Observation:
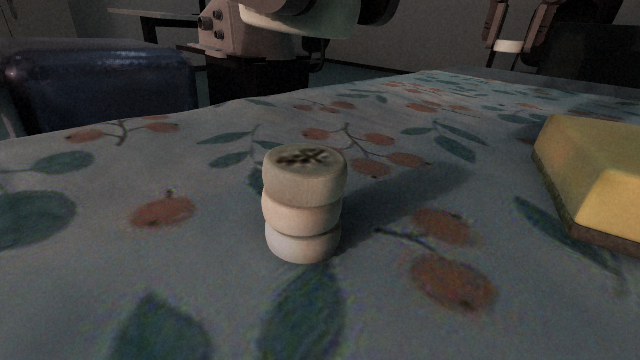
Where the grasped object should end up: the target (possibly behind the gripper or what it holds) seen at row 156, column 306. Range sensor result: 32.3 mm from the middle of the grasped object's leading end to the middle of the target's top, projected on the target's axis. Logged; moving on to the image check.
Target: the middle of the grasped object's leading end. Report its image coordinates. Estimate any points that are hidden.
(297, 30)
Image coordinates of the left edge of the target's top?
(263, 154)
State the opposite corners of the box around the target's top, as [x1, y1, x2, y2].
[264, 141, 347, 176]
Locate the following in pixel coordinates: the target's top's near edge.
(306, 176)
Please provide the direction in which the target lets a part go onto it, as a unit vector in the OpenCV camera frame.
[-0.08, 0.88, 0.47]
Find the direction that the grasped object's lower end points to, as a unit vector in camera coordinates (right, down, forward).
[-0.14, 0.85, 0.51]
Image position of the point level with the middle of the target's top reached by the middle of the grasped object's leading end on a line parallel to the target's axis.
(292, 164)
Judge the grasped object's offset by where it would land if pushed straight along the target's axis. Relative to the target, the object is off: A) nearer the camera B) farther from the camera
A
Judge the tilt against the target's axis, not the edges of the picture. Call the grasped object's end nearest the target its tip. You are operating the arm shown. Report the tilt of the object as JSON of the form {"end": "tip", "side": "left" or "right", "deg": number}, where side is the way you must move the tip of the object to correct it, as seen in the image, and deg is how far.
{"end": "tip", "side": "right", "deg": 3}
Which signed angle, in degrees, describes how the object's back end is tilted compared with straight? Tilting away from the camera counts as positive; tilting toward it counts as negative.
-3°
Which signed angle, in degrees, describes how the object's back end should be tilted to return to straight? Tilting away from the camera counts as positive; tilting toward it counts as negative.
+3°
